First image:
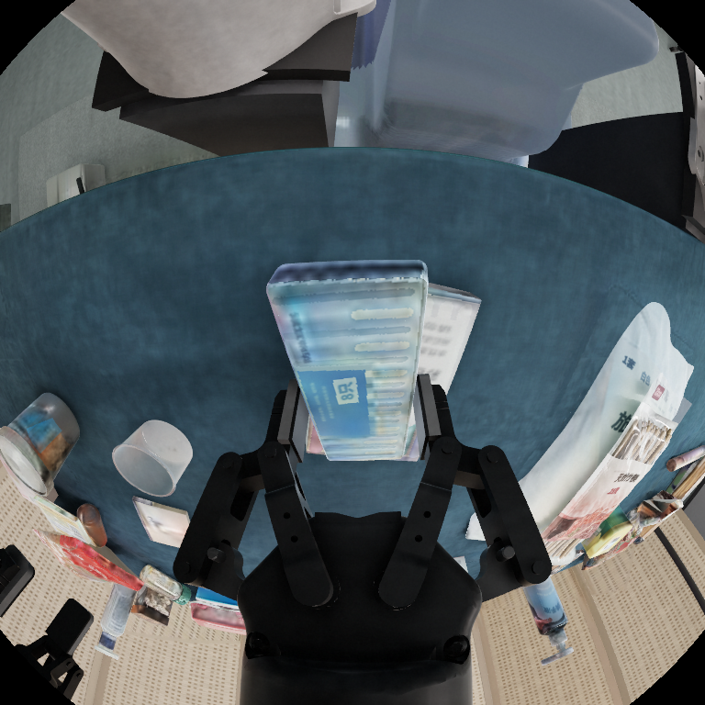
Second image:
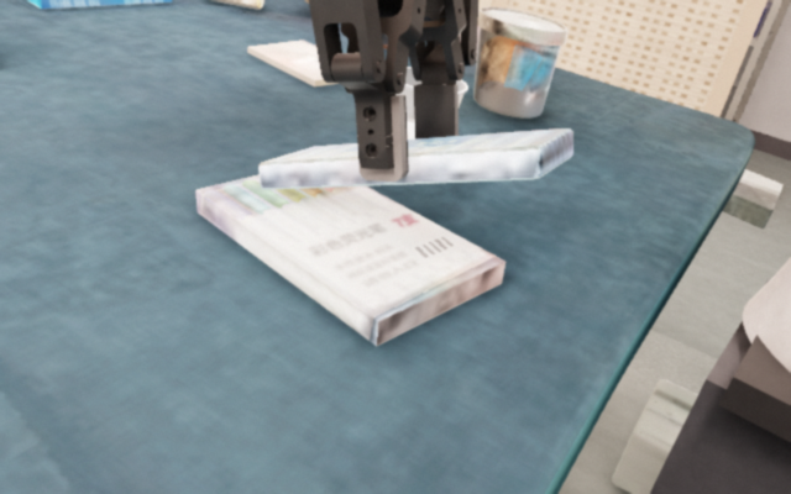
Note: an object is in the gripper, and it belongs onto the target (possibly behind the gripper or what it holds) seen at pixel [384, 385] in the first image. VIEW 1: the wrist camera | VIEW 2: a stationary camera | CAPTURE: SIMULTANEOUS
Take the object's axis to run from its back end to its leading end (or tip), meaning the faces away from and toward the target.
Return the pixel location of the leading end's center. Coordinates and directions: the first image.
[361, 382]
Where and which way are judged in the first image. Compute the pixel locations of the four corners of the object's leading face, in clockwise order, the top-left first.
[276, 263], [426, 253], [404, 441], [328, 444]
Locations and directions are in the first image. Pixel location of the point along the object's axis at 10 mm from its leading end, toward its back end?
[361, 398]
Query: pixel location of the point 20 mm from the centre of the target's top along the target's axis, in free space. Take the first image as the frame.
[388, 403]
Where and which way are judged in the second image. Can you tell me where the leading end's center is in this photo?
[411, 174]
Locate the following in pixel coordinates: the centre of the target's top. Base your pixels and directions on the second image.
[346, 224]
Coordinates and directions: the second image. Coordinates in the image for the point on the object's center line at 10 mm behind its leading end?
[409, 154]
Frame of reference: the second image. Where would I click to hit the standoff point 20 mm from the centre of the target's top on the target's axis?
[352, 189]
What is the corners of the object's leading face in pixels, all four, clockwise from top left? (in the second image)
[258, 190], [315, 170], [574, 156], [543, 180]
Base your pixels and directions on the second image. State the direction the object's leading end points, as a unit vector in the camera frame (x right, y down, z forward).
[0.13, 0.96, 0.25]
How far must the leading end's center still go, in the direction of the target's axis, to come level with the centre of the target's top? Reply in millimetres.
31.7 mm
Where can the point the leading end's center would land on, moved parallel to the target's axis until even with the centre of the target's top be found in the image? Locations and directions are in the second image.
[399, 230]
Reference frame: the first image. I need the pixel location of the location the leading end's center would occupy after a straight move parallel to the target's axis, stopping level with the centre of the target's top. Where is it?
[357, 355]
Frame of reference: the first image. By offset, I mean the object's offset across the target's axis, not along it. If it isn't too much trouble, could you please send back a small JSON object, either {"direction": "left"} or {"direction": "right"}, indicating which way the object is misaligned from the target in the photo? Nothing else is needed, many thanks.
{"direction": "left"}
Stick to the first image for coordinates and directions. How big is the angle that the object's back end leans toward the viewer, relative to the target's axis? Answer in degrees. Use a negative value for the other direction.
-21
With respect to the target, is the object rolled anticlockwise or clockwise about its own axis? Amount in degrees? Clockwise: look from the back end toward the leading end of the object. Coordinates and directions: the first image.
15 degrees anticlockwise
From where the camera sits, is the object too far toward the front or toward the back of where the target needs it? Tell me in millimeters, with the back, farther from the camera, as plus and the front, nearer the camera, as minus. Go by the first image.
-24.8 mm
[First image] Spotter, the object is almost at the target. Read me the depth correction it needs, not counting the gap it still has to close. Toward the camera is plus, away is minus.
-24.8 mm
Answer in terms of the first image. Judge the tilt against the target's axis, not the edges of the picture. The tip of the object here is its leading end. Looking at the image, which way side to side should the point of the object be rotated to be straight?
Left
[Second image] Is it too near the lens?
No
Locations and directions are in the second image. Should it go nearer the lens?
Yes
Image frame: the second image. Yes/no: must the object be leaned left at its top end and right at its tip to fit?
no
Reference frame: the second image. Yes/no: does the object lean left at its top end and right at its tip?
yes
